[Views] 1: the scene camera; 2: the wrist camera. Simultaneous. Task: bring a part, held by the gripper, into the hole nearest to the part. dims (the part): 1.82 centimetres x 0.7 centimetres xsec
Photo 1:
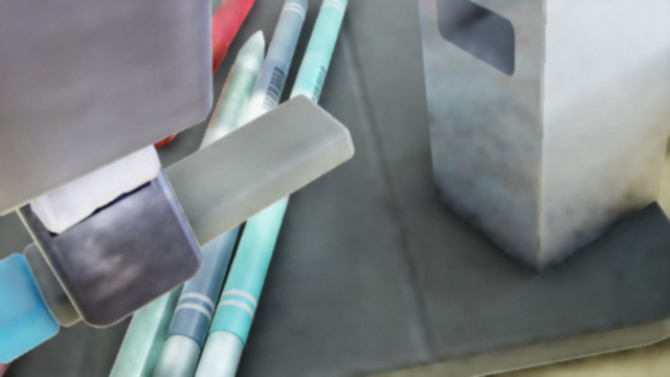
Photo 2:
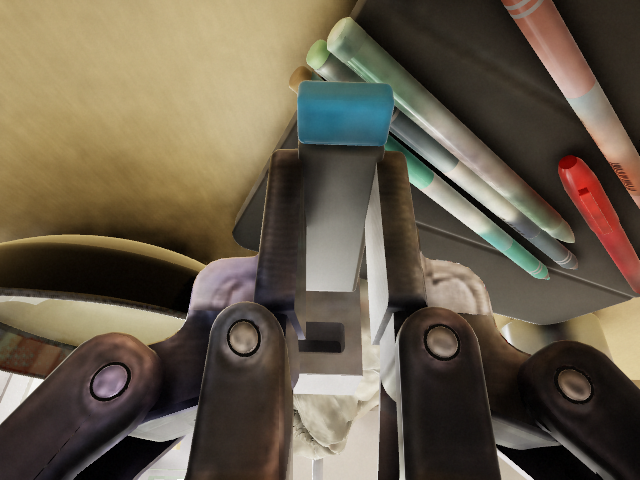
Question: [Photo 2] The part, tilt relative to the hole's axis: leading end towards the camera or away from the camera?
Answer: Towards
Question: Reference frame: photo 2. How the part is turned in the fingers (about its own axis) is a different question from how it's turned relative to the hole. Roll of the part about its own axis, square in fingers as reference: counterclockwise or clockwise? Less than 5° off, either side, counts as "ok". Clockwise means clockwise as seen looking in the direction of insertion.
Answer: ok
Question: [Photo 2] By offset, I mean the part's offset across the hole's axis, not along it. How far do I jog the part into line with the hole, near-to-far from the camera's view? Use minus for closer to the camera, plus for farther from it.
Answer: -7.6 mm
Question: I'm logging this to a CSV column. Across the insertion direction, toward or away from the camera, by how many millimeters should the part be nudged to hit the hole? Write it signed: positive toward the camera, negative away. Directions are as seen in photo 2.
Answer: 7.6
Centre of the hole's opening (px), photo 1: (473, 29)
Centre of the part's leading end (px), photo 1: (329, 121)
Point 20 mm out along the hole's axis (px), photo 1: (392, 69)
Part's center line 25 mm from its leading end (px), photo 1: (218, 186)
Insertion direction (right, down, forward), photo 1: [0.83, -0.45, 0.33]
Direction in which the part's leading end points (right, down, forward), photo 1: [0.82, -0.50, 0.27]
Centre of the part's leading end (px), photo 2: (328, 283)
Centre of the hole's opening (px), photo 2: (315, 336)
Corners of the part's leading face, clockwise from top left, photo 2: (301, 274), (355, 275), (355, 293), (300, 292)
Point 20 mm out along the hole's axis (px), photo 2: (315, 318)
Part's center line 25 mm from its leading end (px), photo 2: (332, 239)
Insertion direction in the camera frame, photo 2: [-0.02, 0.53, 0.85]
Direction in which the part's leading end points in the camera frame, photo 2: [-0.03, 0.60, 0.80]
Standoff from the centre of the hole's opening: 33.0 mm
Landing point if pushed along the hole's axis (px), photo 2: (325, 318)
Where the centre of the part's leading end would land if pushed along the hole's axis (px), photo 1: (462, 55)
